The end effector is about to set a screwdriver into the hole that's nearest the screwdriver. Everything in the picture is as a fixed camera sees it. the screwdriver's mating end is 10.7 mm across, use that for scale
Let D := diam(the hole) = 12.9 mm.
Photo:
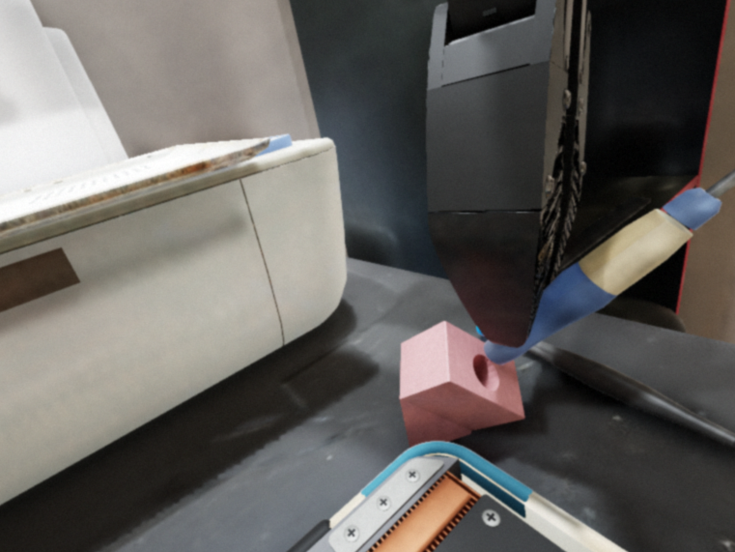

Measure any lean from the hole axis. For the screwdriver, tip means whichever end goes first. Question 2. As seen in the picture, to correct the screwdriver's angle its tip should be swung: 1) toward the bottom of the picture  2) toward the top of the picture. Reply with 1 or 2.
2
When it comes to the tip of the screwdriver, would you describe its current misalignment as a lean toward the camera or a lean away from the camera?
Away
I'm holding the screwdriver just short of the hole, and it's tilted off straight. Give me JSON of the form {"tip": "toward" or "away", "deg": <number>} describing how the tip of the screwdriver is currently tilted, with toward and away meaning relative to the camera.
{"tip": "away", "deg": 3}
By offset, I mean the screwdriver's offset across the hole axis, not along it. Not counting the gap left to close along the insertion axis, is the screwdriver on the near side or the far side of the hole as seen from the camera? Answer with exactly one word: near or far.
far
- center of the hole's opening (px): x=486, y=372
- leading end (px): x=490, y=356
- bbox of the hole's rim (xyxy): [472, 354, 499, 390]
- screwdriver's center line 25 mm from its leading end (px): x=545, y=316
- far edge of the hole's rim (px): x=495, y=368
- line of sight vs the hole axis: 58°
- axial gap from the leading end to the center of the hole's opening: 1.6 mm
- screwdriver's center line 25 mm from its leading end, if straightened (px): x=557, y=330
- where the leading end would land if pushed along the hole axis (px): x=487, y=357
